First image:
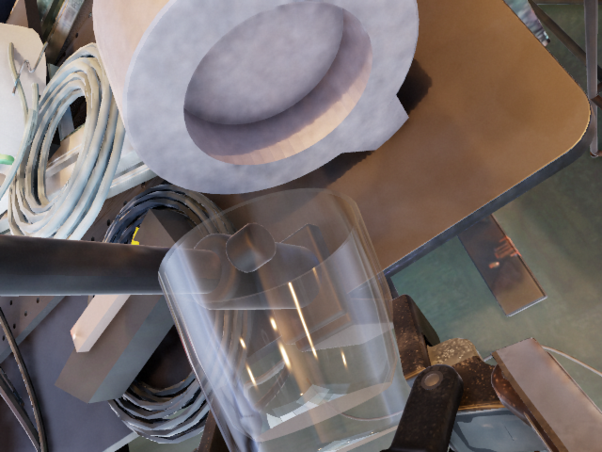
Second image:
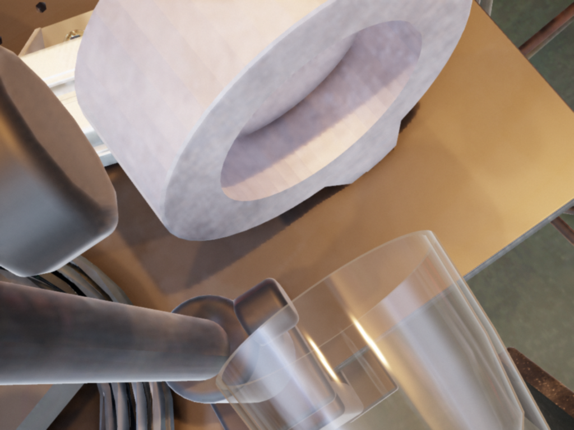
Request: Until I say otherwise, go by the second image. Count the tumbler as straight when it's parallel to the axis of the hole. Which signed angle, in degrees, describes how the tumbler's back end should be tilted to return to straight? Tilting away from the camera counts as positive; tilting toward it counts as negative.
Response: +2°

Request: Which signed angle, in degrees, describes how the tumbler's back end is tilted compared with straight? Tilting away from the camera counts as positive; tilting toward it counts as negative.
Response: -2°

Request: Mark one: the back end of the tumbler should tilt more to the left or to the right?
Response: right

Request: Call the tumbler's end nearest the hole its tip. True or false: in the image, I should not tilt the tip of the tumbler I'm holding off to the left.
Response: False

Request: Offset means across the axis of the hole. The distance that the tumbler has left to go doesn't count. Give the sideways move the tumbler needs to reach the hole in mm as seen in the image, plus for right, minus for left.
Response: +36.2 mm

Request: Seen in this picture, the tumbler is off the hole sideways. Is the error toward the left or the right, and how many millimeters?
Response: Toward the left, 36.2 mm
